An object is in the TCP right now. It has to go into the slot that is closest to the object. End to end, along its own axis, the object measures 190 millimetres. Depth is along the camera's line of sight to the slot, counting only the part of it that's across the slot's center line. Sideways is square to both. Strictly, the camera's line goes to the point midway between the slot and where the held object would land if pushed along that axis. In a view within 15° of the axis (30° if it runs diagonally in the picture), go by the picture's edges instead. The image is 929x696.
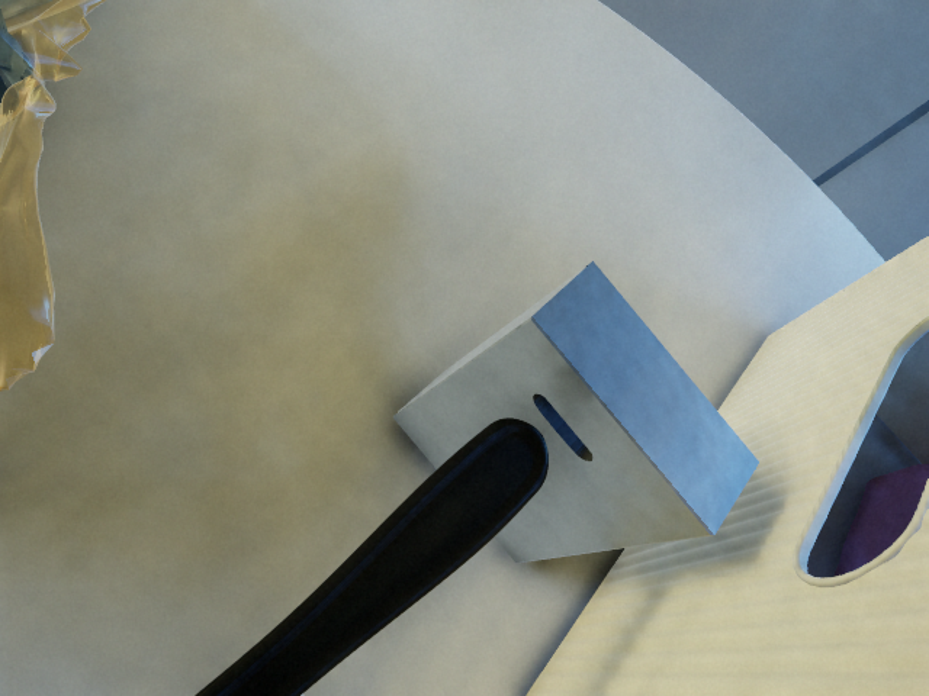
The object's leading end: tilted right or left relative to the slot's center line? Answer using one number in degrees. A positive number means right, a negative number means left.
4
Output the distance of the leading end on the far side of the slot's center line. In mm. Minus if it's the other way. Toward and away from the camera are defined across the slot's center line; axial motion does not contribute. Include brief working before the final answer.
Leading end at [538, 433], slot at [561, 428]
Gap along the axis ≈ 7.1 mm
Pushed straight in, it lands at [554, 416]
Its miss has a component of 3.9 px toward the camera
Scale that way ≈ 2.27 px/mm
Offset = 3.9 / 2.27 = 1.7 mm
So: -1.7
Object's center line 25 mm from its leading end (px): [468, 498]
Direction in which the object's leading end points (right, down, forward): [0.68, -0.51, 0.52]
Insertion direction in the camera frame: [0.63, -0.55, 0.55]
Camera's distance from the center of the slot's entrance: 17.4 cm
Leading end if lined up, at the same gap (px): [545, 445]
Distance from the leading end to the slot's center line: 3.7 mm
